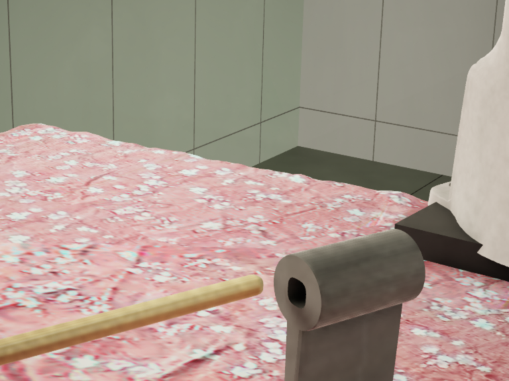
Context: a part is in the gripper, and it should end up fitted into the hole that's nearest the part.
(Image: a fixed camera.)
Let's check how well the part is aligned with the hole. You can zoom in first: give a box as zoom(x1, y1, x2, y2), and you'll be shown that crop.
zoom(180, 200, 330, 350)
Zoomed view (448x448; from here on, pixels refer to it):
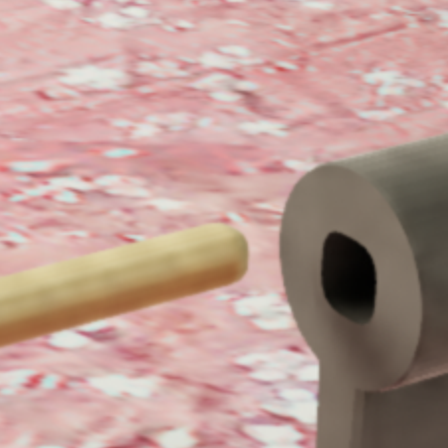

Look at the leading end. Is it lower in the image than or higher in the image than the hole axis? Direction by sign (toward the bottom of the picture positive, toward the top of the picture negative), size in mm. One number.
-6.5

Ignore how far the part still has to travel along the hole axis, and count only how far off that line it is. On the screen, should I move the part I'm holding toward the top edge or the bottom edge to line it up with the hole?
bottom

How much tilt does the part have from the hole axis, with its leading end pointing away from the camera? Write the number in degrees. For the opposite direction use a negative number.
0

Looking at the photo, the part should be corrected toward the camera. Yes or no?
Yes

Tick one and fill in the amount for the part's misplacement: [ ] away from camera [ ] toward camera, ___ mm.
Away from camera, 7.6 mm

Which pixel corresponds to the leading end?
x=240, y=248

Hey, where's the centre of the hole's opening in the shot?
x=348, y=278

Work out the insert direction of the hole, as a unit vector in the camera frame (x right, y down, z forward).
[0.81, -0.16, 0.56]

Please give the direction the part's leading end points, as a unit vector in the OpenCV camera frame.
[0.81, -0.17, 0.56]

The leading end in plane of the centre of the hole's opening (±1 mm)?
No

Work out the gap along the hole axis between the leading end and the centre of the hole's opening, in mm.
8.4

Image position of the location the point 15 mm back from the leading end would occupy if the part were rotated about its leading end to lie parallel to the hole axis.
x=133, y=276

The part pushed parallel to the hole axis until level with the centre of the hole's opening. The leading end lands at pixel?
x=298, y=233

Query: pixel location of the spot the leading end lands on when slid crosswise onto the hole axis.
x=290, y=293
